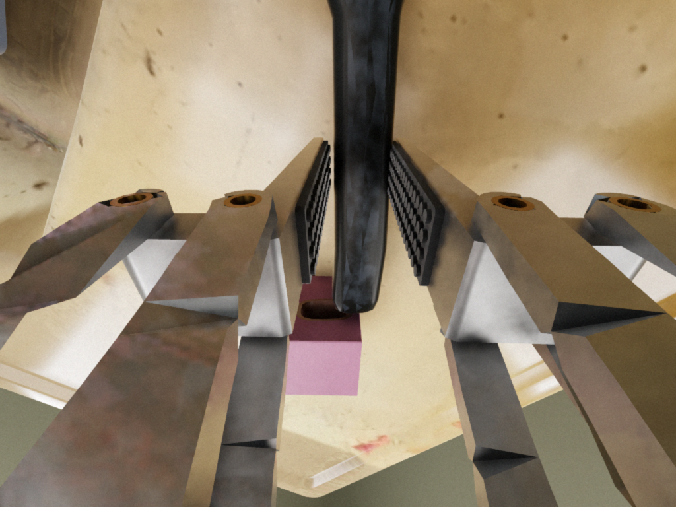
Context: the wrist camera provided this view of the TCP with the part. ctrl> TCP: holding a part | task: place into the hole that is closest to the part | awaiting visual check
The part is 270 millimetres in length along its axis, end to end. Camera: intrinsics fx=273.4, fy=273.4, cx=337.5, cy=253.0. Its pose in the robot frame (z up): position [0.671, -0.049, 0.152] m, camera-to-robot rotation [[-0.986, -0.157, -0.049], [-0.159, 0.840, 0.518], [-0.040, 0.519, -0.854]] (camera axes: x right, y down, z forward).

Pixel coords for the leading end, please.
(354, 308)
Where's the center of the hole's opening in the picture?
(324, 309)
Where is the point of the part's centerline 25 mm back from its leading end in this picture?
(355, 272)
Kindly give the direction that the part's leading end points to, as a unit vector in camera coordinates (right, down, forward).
[0.00, 0.86, 0.51]
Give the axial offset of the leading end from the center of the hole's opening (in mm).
2
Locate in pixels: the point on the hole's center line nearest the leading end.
(324, 307)
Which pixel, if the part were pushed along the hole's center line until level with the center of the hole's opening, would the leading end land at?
(354, 310)
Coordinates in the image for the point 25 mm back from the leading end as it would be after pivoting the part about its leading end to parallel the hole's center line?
(356, 273)
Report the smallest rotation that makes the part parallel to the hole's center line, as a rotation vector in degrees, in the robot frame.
[-1, 0, -1]
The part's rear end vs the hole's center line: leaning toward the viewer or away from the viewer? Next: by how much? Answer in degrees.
1° away
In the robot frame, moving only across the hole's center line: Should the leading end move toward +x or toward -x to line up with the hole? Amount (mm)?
17 mm +x
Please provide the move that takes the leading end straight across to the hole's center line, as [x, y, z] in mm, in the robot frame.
[17.2, 2.5, -0.2]
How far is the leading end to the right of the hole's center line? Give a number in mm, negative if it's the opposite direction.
17
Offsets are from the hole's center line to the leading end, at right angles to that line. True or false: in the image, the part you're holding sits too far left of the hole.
False
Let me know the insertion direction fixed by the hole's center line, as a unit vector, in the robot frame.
[-0.15, 0.99, 0.00]
